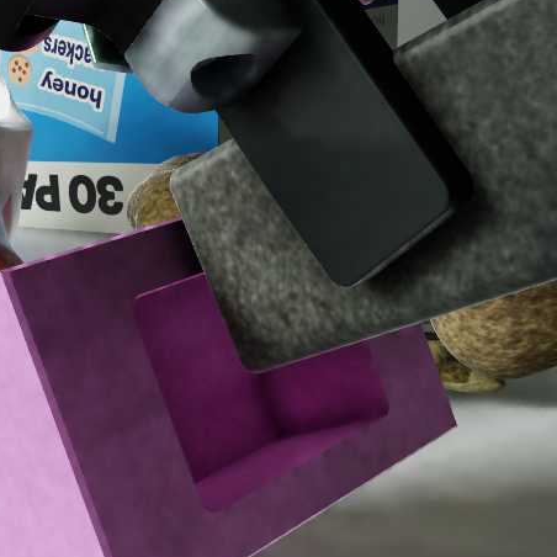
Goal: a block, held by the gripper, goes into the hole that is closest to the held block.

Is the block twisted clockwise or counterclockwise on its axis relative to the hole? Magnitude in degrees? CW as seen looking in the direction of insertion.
Counterclockwise, 1 degree
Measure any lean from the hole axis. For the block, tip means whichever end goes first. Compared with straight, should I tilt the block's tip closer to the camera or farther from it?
Closer to the camera.
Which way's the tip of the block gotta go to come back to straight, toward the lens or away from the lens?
Toward
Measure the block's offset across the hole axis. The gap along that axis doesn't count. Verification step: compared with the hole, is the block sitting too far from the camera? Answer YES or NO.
YES
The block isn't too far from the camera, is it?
Yes, it is.
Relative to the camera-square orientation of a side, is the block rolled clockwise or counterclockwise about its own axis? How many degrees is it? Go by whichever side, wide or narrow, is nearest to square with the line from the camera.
Clockwise, 1 degree
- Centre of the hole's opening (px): [272, 360]
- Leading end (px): [310, 236]
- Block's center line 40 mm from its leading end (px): [523, 145]
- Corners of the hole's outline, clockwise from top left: [127, 299], [326, 228], [392, 412], [207, 518]
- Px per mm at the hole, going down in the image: 6.6
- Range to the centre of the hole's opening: 19.7 cm
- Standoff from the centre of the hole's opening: 5.5 mm
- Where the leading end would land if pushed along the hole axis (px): [283, 246]
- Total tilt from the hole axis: 8 degrees
